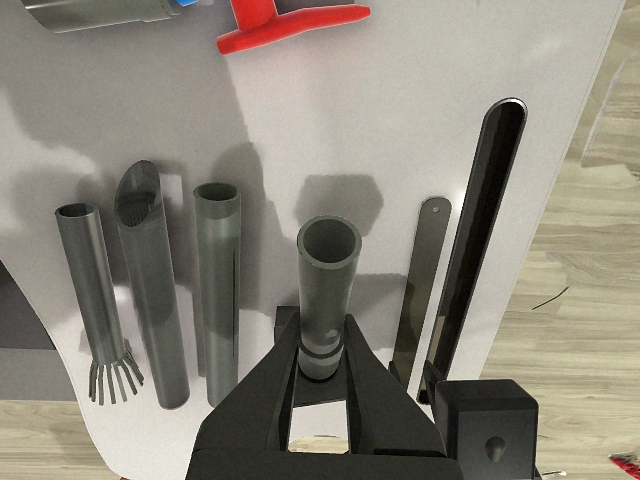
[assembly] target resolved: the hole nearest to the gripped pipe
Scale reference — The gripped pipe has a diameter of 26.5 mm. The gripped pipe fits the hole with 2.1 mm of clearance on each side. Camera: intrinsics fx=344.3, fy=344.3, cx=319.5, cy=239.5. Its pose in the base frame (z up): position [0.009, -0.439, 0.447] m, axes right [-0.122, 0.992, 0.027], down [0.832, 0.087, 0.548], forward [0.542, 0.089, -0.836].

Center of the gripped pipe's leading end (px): (318, 358)
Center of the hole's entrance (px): (317, 358)
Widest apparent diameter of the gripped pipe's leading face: 42 px
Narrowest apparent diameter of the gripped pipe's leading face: 40 px
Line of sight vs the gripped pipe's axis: 15°
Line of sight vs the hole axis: 13°
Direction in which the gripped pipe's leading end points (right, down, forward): [-0.03, 0.55, 0.83]
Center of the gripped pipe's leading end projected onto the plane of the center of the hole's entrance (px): (318, 358)
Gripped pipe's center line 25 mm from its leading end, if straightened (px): (323, 349)
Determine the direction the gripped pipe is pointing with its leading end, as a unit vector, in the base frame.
[0.91, 0.10, -0.39]
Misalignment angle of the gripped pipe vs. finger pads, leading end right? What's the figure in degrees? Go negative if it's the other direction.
-1
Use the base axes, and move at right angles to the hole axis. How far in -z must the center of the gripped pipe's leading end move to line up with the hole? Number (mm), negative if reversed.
0.3
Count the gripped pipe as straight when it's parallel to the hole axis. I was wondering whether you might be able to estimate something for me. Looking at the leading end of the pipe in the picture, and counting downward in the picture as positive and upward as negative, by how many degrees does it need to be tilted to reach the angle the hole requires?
-4°
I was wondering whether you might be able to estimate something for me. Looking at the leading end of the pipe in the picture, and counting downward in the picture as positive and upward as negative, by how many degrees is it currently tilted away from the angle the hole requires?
+4°
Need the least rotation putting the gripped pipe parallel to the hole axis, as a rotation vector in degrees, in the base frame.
[-2, 4, -5]
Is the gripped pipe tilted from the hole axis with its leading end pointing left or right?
Right
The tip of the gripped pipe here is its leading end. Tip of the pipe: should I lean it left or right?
Left.
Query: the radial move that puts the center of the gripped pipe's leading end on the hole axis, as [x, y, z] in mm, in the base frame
[-0.1, -0.3, -0.3]
